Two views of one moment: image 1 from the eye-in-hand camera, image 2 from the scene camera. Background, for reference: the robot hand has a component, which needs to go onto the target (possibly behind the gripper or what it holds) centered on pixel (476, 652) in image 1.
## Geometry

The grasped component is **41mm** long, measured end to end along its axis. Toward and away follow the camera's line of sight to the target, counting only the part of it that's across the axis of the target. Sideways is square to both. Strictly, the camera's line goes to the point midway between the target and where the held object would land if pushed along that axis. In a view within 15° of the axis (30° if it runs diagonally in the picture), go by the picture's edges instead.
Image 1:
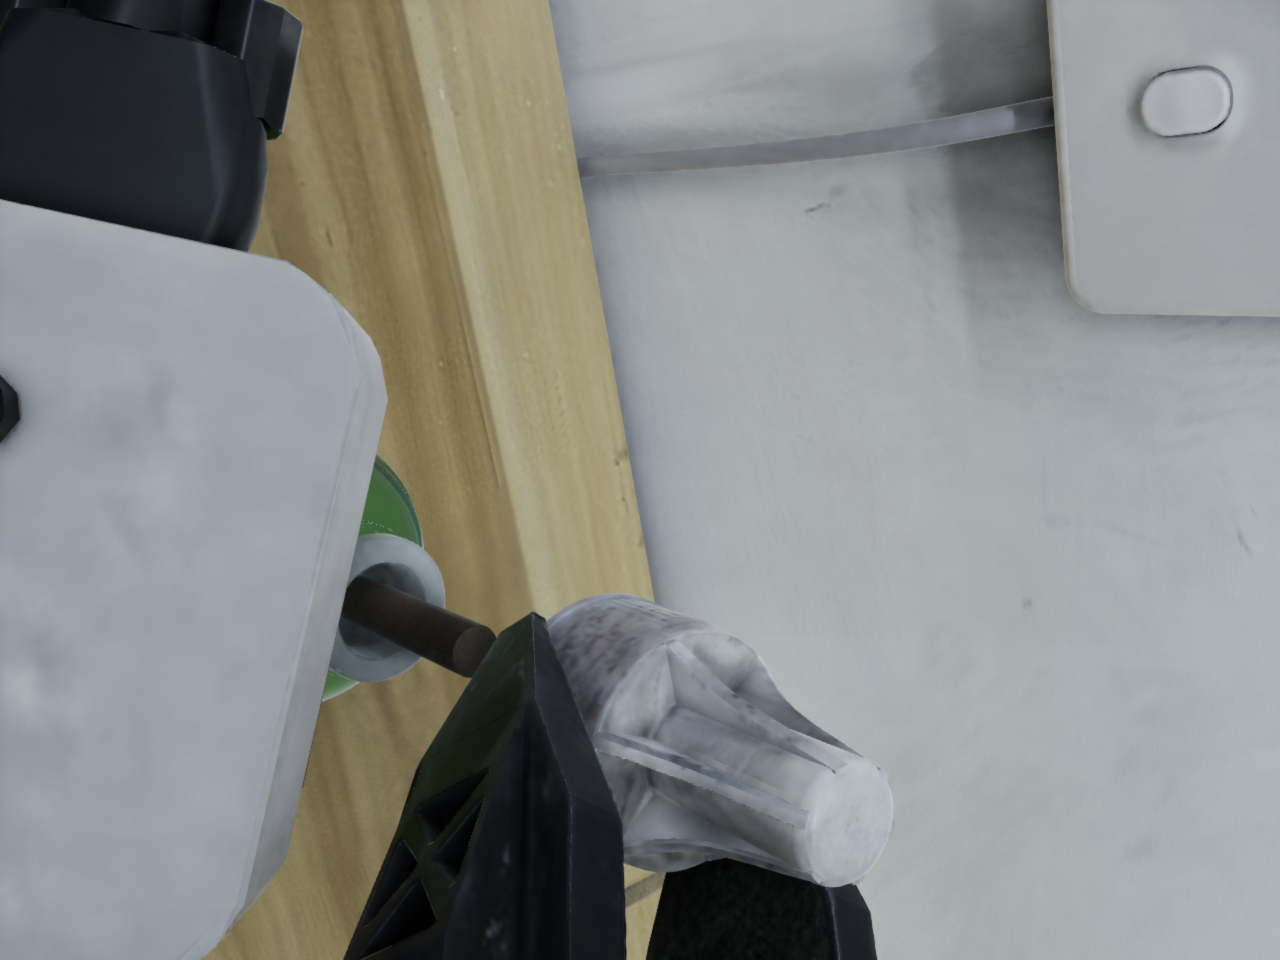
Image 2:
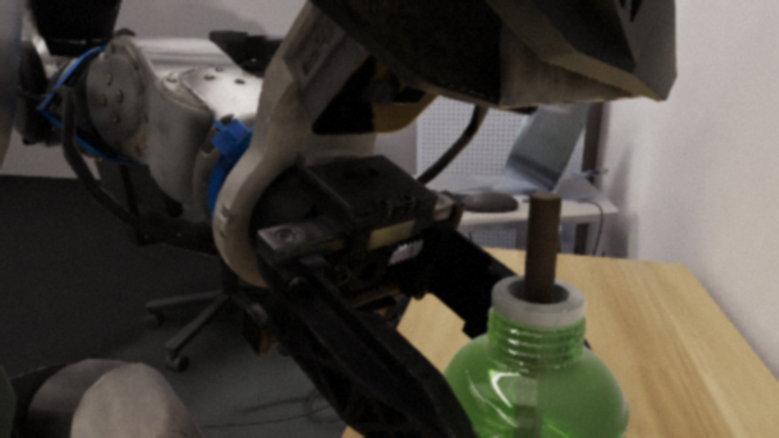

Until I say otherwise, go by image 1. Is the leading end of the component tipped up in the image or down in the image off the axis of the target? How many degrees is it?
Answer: 0°
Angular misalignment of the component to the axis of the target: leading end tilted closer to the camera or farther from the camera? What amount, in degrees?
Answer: 7° farther
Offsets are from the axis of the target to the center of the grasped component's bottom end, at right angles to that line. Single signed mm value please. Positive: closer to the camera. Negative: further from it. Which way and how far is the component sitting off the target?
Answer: -4
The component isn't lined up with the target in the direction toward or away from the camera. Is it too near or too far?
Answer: Too far
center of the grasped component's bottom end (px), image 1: [601, 710]
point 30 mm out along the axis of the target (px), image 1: [631, 724]
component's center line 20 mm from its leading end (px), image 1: [708, 759]
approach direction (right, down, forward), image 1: [-0.67, -0.16, 0.73]
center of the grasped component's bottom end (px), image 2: [569, 103]
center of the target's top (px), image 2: [545, 195]
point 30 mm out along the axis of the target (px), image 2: [556, 54]
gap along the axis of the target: 20 mm
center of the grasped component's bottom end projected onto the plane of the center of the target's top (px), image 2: [560, 199]
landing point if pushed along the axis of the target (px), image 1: [500, 664]
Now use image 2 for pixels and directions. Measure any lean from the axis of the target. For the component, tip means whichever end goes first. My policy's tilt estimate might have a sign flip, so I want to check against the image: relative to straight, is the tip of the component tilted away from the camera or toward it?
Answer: The tip is tilted toward the camera.
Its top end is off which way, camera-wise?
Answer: Away from the camera.
